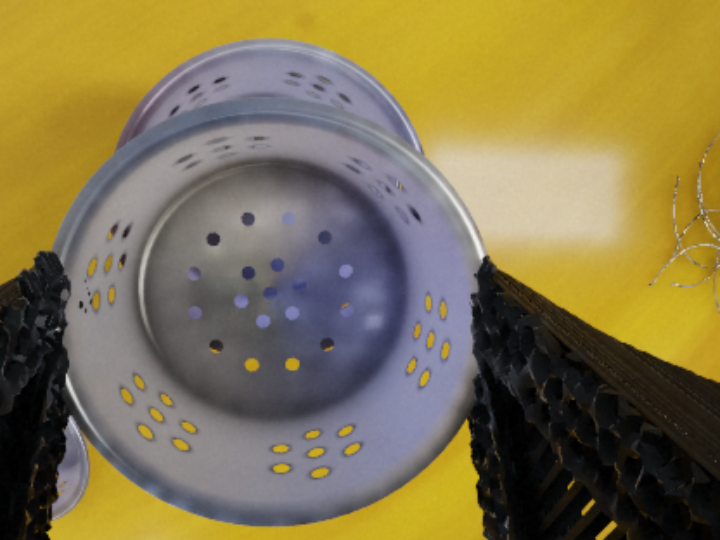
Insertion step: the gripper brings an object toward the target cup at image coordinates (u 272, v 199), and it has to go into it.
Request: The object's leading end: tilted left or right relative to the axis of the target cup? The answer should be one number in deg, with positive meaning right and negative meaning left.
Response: +4

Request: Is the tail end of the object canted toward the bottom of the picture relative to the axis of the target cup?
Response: No

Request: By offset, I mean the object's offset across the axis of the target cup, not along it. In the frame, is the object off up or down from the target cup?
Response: down

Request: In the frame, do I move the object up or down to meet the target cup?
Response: up

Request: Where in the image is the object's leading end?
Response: [270, 292]

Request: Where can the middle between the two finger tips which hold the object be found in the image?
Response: [269, 292]

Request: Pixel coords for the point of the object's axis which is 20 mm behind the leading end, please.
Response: [269, 310]

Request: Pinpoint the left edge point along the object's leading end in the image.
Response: [135, 288]

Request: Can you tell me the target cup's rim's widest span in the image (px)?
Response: 299 px

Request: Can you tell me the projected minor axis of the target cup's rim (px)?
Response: 293 px

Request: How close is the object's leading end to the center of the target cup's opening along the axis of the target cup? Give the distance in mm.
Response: Hard to tell from nearly end-on: roughly 0 to 11 mm. A look from the side would help.

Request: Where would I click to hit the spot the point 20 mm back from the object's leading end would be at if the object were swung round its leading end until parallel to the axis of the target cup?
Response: [276, 313]

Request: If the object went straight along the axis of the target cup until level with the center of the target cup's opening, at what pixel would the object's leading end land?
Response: [269, 289]

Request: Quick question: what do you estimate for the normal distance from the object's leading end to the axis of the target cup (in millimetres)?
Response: 20.5 mm
